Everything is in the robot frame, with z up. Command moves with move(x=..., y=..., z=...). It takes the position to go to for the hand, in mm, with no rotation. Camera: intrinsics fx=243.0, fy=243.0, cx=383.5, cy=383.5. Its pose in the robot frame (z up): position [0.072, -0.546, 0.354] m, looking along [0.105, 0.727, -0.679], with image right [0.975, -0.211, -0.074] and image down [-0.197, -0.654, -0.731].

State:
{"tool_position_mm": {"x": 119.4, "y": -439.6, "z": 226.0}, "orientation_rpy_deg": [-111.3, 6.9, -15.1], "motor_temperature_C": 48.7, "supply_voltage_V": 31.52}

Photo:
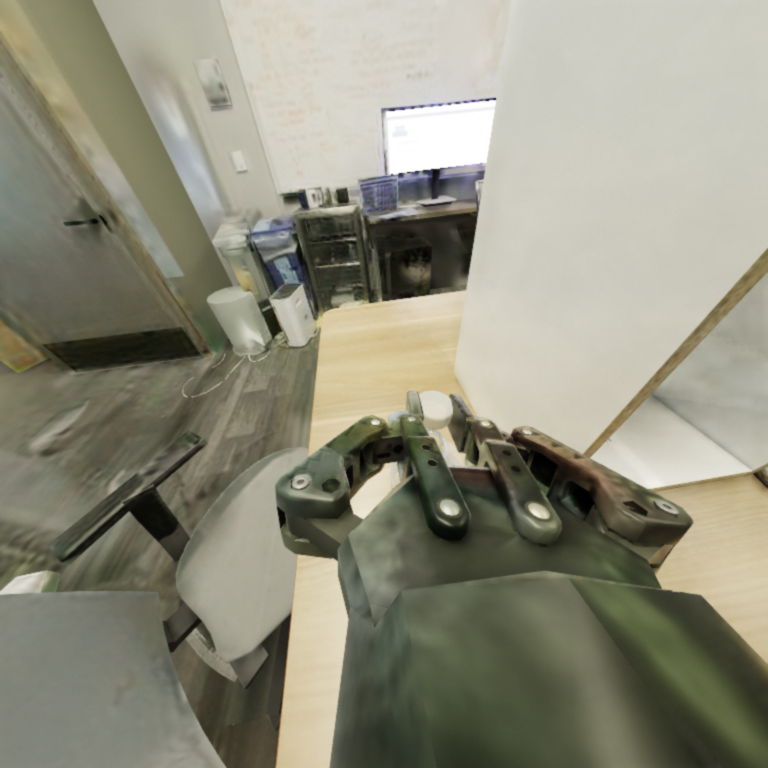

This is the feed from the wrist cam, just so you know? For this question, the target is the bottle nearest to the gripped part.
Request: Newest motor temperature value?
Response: 48.7 C
